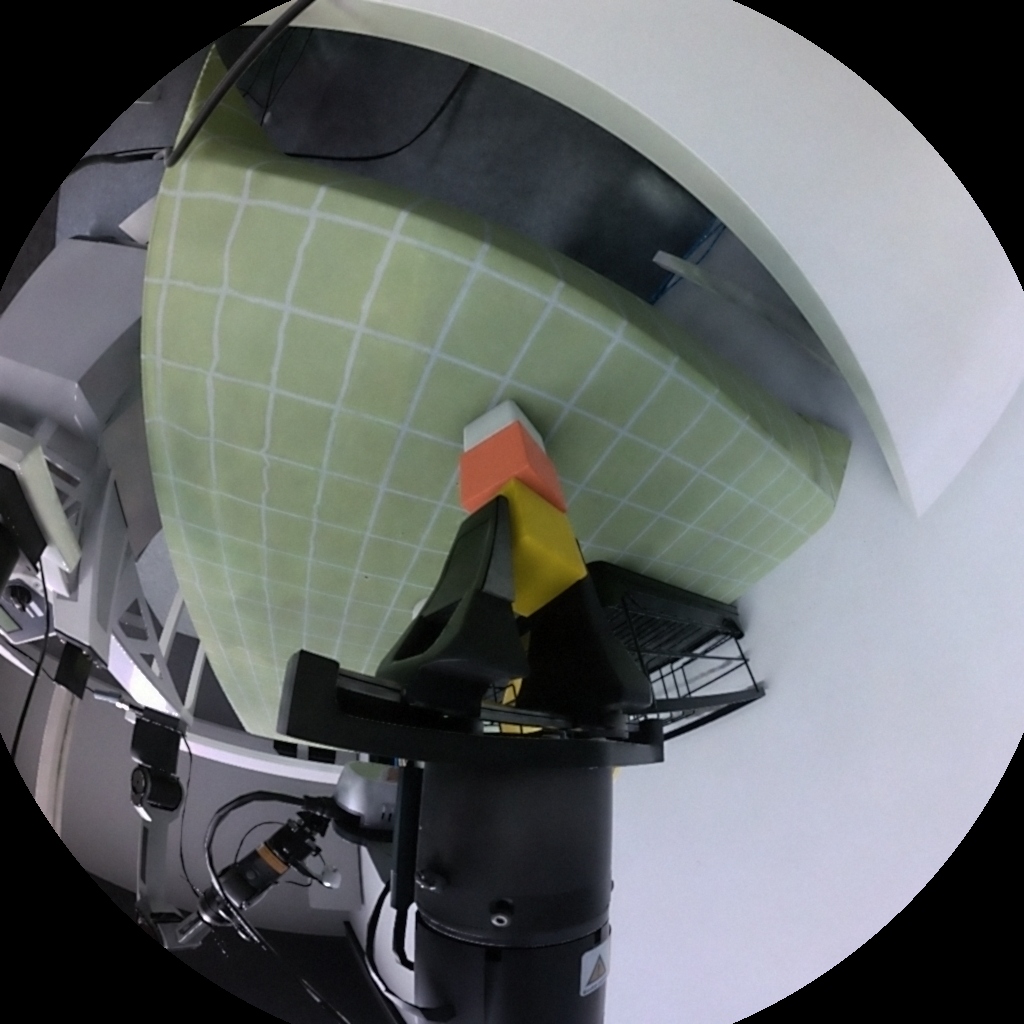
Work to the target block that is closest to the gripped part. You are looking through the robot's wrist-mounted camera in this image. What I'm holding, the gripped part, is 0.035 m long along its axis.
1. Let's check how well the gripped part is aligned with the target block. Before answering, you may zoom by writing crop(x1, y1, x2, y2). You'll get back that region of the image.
crop(390, 430, 620, 660)
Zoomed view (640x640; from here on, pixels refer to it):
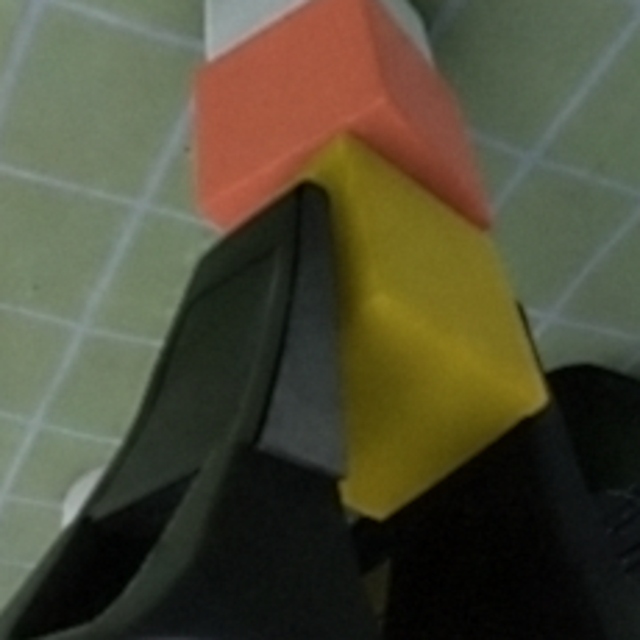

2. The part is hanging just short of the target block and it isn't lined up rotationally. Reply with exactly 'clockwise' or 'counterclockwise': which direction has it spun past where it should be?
counterclockwise

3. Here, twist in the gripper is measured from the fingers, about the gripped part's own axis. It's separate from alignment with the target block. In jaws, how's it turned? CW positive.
+5°

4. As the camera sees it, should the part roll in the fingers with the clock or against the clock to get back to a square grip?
against the clock

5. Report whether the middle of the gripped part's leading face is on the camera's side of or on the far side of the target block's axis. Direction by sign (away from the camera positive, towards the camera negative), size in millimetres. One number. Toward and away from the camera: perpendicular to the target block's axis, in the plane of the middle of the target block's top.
4

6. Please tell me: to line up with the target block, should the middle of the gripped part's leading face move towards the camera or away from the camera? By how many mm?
towards, 4 mm

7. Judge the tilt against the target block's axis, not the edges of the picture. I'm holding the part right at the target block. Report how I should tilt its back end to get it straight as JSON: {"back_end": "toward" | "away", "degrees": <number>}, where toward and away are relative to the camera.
{"back_end": "away", "degrees": 6}

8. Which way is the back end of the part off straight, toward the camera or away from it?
Toward the camera, by 6°.
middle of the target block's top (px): [351, 220]
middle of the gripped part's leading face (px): [346, 254]
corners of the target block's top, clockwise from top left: [192, 211], [388, 97], [499, 229], [320, 321]
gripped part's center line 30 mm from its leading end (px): [375, 395]
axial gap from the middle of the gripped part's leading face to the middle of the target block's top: 3 mm
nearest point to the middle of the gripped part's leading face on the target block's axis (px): [353, 235]
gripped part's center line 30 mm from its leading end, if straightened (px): [372, 410]
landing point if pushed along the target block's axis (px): [344, 238]
